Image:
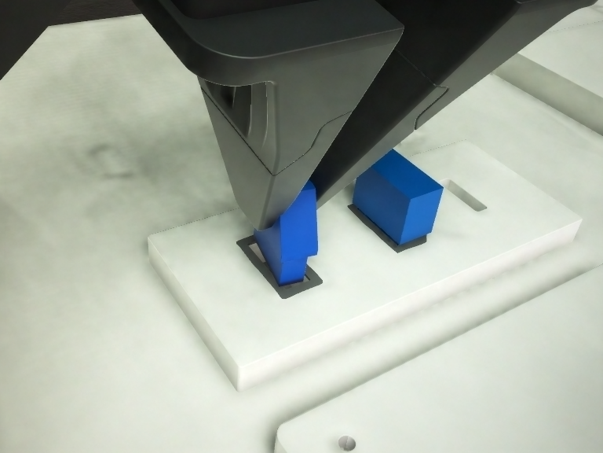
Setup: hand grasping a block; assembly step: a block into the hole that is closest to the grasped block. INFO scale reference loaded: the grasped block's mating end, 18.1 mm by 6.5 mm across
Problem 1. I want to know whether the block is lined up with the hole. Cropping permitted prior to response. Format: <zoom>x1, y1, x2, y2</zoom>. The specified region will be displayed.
<zoom>230, 200, 350, 320</zoom>
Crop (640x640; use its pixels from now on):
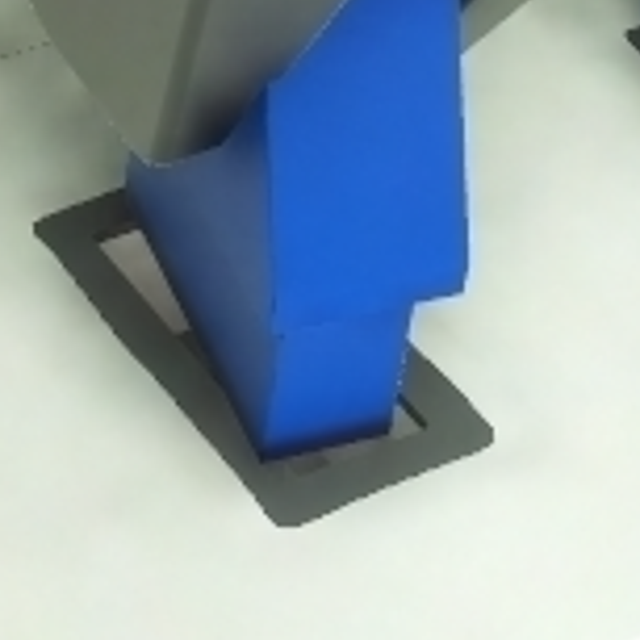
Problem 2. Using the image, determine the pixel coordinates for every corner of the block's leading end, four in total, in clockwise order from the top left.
(123, 196), (246, 172), (391, 434), (260, 464)
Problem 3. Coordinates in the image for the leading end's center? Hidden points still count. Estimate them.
(253, 312)
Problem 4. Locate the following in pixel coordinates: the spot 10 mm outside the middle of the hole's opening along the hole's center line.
(271, 164)
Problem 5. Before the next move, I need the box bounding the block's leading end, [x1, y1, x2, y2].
[123, 172, 391, 464]
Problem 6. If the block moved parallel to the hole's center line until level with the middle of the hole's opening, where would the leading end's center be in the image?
(251, 330)
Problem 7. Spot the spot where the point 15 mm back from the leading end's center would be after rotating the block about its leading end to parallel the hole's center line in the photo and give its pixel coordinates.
(277, 59)
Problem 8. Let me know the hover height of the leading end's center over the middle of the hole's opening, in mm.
1 mm
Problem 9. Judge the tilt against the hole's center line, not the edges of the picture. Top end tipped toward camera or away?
toward
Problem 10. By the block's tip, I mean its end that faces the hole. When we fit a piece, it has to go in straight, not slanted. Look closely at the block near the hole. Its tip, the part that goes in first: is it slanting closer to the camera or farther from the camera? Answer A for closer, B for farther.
B
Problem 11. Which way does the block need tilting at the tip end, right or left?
Right
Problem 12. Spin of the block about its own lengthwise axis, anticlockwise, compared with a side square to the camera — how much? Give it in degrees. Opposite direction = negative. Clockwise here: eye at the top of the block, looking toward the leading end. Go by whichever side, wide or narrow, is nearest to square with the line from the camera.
27.6
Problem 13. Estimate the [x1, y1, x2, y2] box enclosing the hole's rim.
[87, 190, 433, 479]
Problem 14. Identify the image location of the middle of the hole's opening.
(255, 328)
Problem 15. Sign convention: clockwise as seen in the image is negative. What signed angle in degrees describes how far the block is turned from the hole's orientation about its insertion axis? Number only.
-9.5
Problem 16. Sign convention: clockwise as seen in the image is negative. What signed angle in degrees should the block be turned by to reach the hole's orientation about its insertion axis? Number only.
9.5
